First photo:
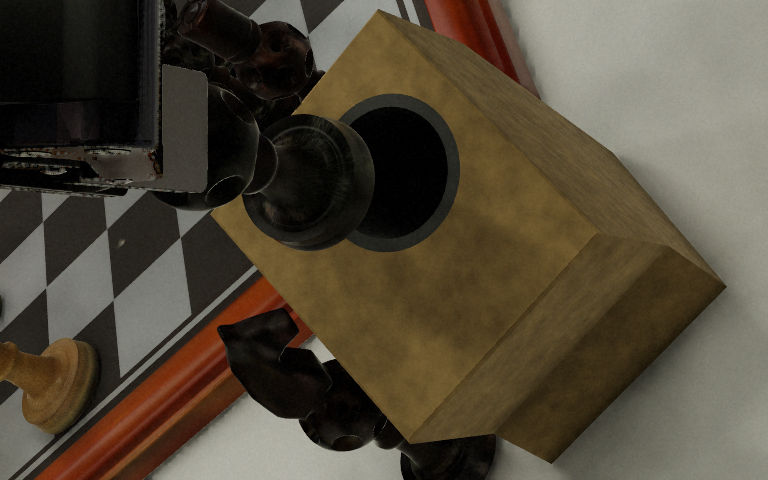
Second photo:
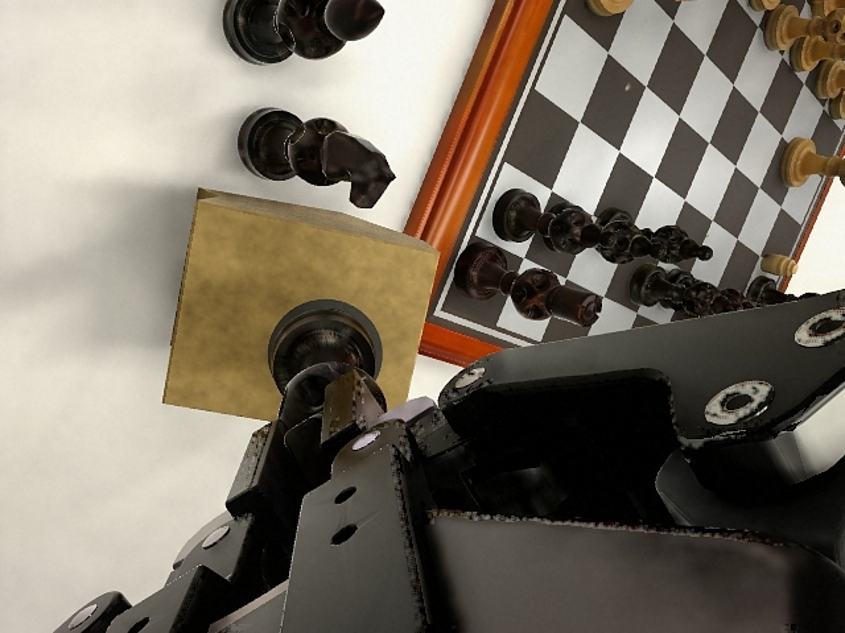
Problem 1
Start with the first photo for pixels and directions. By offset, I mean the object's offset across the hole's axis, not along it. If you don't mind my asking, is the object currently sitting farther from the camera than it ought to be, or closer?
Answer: farther
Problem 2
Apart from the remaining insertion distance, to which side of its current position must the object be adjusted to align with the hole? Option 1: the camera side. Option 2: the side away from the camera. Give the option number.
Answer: 1
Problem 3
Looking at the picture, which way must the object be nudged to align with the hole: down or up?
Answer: Up
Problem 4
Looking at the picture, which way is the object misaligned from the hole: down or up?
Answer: Down
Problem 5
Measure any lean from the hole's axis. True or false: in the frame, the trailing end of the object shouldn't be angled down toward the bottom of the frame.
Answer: False
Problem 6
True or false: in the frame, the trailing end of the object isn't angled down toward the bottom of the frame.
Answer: True
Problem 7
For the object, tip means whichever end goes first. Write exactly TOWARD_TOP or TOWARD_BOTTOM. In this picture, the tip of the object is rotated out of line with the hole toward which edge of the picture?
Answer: TOWARD_BOTTOM
